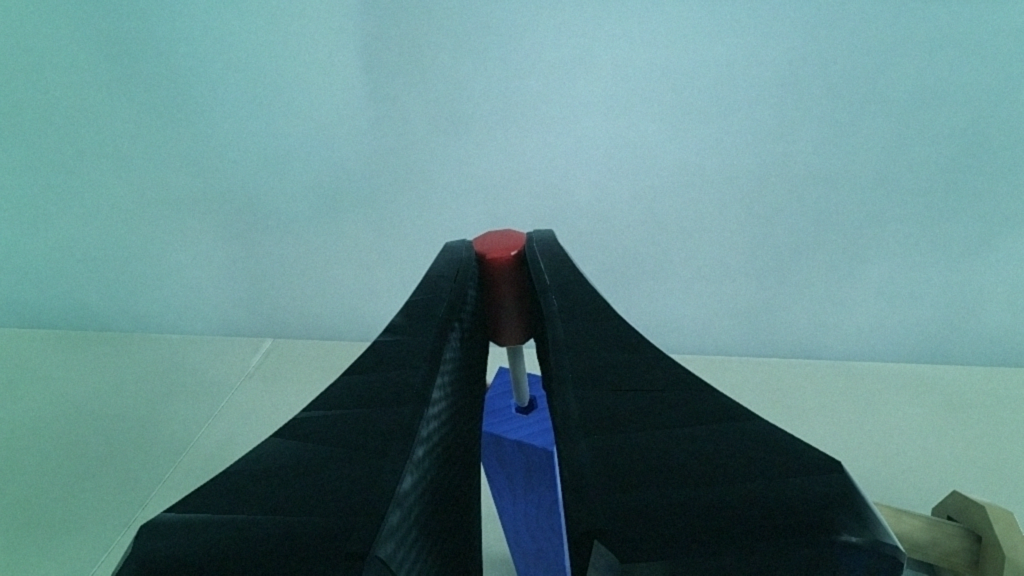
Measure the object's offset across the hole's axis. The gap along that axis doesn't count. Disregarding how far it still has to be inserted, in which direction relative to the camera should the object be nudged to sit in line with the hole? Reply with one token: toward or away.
away

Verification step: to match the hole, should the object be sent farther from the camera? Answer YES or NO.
YES

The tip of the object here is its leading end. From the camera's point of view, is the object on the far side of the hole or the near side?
The near side

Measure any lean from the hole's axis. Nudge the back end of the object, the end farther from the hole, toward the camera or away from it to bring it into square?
Toward the camera

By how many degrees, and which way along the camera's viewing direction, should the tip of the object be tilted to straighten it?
9° away from the camera

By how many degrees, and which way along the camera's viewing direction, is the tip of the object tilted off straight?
9° toward the camera
